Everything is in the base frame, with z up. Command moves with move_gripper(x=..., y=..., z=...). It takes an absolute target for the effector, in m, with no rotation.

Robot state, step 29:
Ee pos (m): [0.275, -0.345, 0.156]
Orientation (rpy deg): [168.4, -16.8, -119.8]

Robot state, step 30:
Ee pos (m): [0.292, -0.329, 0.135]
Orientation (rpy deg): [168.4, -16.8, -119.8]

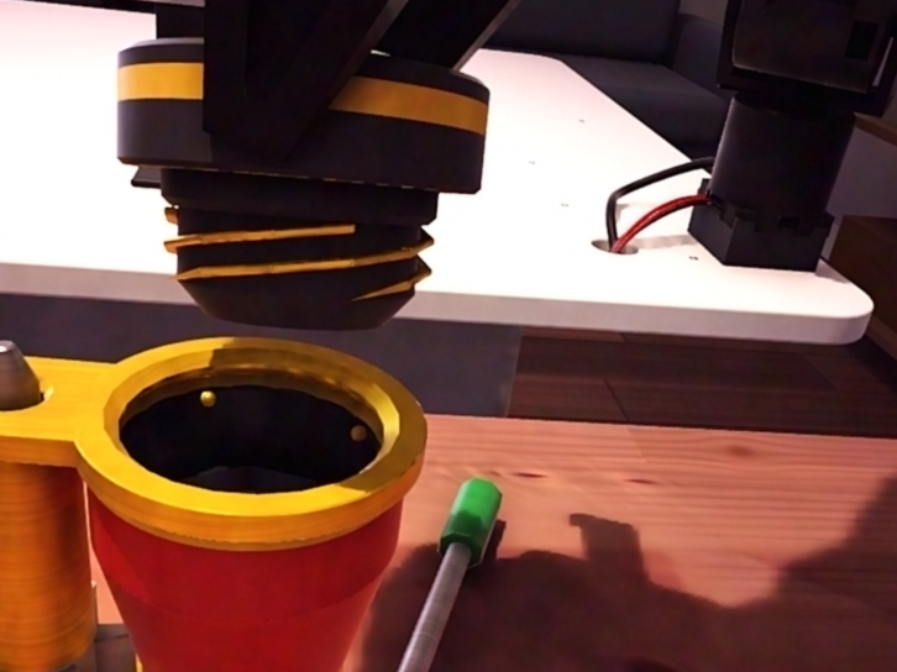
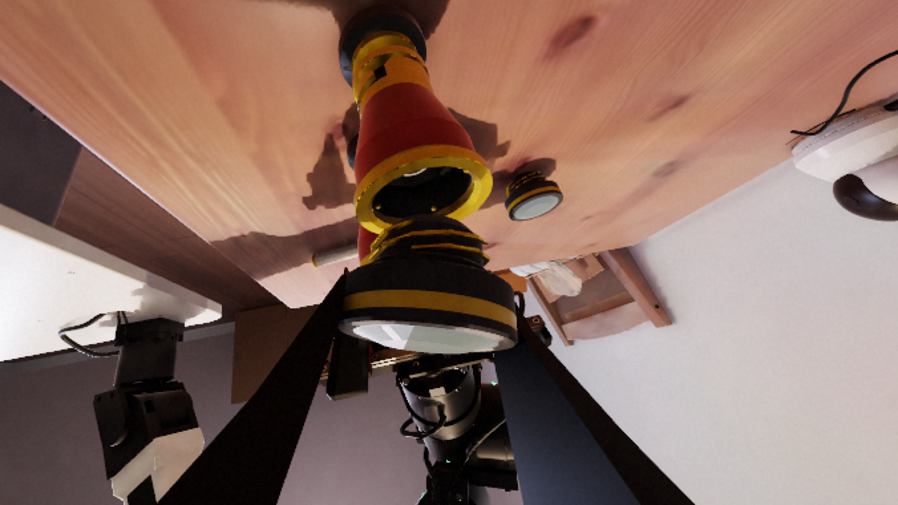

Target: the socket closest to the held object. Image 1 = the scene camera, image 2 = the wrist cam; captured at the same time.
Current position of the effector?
[0.292, -0.329, 0.135]
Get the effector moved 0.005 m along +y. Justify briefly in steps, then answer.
Now at [0.292, -0.329, 0.135]
Move by [0.000, 0.005, 0.000]
x: 0.292 + 0.000 = 0.292
y: -0.329 + 0.005 = -0.324
z: 0.135 + 0.000 = 0.135
Answer: move_gripper(x=0.292, y=-0.324, z=0.135)
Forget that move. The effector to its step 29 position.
move_gripper(x=0.275, y=-0.345, z=0.156)
